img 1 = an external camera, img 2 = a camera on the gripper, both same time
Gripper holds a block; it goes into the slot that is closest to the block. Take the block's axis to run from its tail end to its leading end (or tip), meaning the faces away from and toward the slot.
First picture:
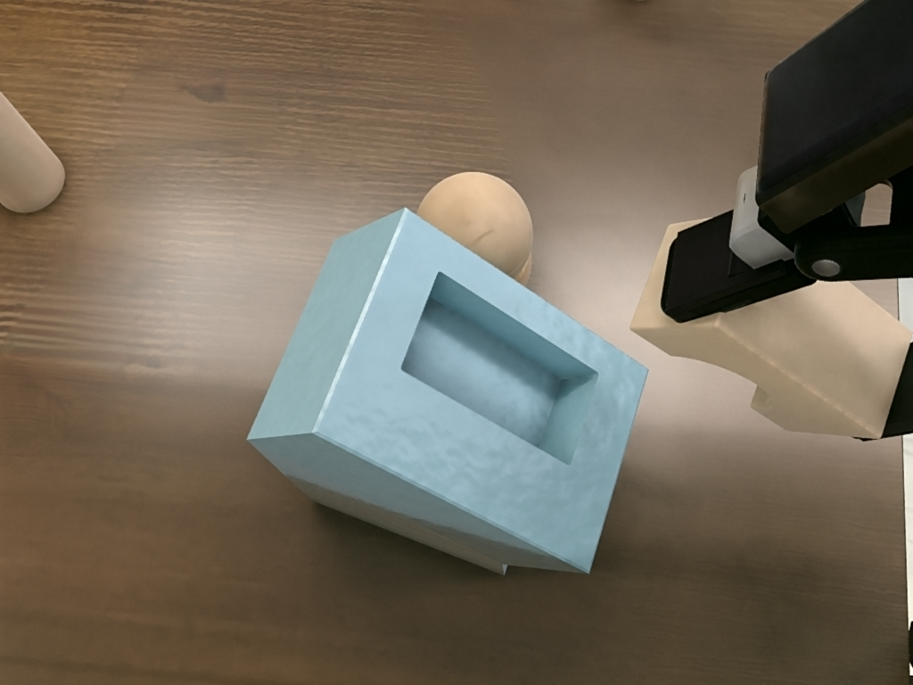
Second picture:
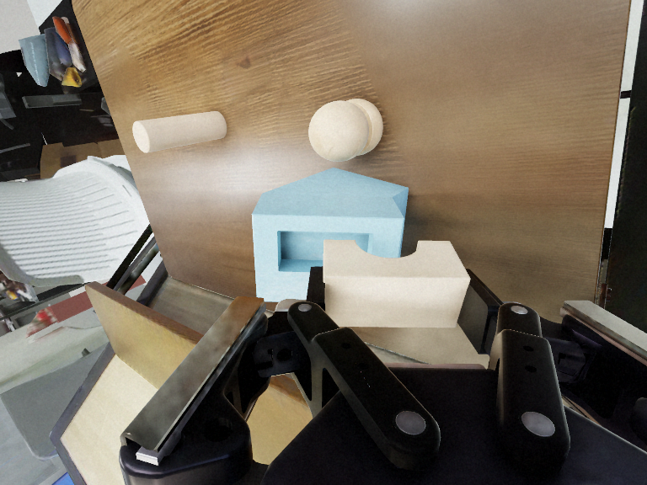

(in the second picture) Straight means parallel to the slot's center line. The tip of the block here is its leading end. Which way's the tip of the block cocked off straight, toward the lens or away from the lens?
Toward
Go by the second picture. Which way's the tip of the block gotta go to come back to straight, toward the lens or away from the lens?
Away
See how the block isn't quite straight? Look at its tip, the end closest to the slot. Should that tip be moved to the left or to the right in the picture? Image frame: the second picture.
Left
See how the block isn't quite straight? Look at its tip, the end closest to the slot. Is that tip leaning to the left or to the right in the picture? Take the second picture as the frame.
Right
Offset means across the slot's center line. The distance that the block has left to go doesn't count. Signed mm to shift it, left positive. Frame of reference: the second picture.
32.1 mm
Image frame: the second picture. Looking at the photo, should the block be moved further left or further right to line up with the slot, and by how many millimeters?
Further left, 32.1 mm
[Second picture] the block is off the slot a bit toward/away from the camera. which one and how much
toward, 14.3 mm
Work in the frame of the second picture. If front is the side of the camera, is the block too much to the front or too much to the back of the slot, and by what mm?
Too much to the front, 14.3 mm.
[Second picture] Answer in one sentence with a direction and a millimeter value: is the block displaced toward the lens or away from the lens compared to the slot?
It is displaced 14.3 mm toward the lens.
